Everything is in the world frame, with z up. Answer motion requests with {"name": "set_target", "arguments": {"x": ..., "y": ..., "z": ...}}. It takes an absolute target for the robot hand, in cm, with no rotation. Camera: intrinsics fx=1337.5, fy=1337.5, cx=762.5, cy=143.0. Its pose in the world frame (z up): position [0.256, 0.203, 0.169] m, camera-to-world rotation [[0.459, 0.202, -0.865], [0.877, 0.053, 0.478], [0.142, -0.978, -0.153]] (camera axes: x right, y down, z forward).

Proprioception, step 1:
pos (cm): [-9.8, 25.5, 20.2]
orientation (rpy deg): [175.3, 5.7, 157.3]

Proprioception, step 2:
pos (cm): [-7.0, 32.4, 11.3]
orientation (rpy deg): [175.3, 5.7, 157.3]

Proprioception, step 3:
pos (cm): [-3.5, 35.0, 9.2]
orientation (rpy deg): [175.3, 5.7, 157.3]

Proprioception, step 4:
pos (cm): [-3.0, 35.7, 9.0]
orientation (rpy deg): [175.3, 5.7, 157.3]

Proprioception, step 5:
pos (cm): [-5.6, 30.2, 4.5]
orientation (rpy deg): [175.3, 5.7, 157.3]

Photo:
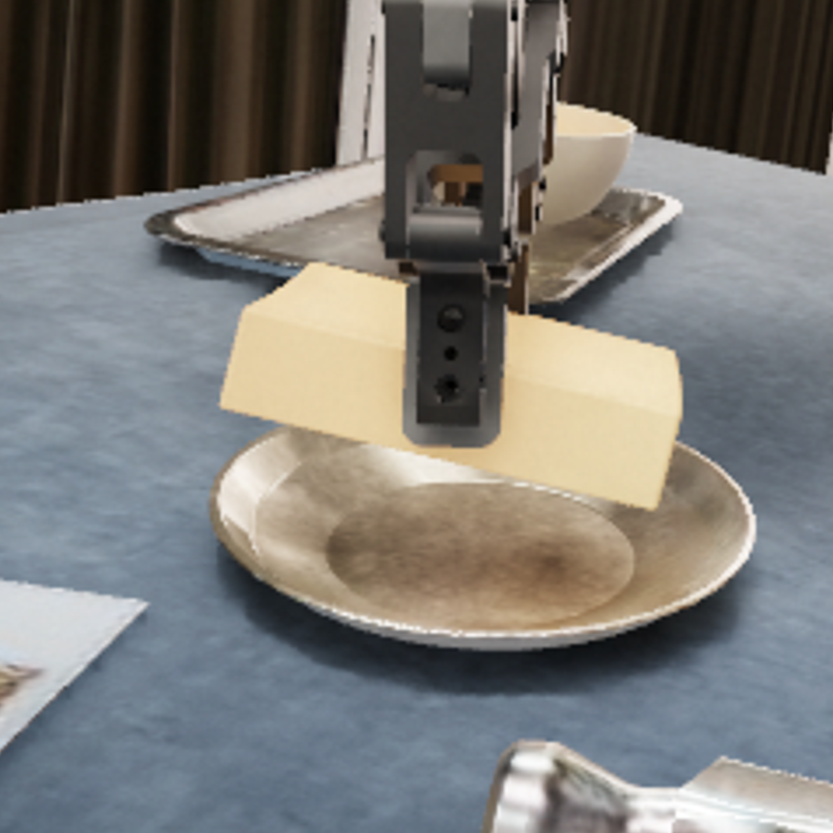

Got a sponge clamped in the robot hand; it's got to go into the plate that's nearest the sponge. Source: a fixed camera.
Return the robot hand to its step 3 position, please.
{"name": "set_target", "arguments": {"x": -3.5, "y": 35.0, "z": 9.2}}
